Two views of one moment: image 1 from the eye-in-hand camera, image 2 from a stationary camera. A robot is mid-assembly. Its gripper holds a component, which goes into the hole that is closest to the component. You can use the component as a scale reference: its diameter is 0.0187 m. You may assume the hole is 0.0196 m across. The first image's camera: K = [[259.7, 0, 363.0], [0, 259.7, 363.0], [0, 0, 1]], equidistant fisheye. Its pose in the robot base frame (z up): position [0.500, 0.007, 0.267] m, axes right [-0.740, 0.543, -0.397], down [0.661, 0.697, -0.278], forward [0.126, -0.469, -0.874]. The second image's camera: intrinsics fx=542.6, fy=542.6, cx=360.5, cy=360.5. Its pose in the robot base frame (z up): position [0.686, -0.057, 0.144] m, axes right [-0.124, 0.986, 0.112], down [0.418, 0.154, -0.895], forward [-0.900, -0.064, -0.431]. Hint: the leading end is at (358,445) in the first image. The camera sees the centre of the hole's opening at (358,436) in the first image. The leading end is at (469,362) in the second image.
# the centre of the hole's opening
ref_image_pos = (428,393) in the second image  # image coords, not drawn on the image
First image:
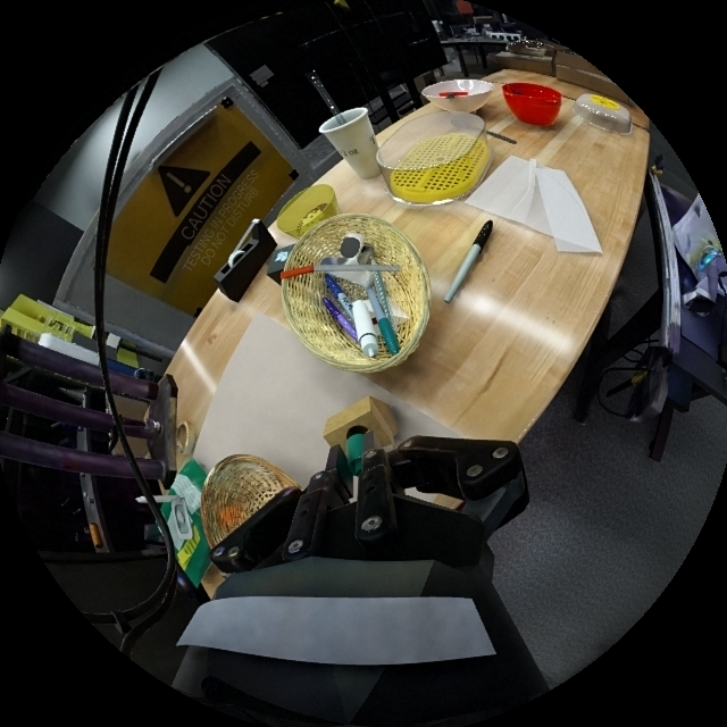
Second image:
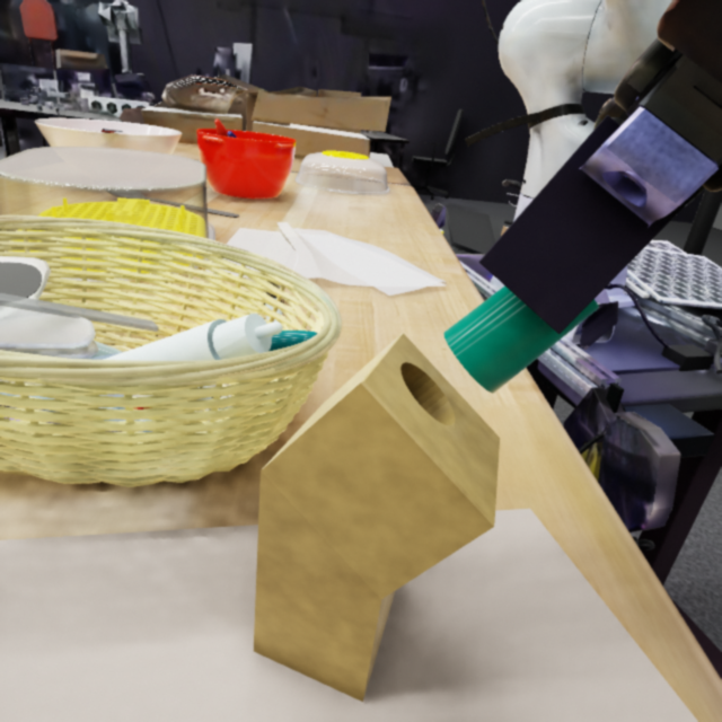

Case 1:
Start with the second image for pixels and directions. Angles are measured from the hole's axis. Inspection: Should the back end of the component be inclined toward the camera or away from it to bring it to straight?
The back end should be inclined 3.7° toward the camera.
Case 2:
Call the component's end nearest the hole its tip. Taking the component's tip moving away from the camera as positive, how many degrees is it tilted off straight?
-3.7°
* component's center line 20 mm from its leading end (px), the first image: (360,459)
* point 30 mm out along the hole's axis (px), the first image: (358,456)
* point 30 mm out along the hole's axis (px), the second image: (524,314)
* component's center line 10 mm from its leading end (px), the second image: (502,336)
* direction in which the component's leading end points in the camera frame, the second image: [-0.72, 0.62, 0.32]
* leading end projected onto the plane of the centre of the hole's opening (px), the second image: (429,394)
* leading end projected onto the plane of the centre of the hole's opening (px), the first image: (358,437)
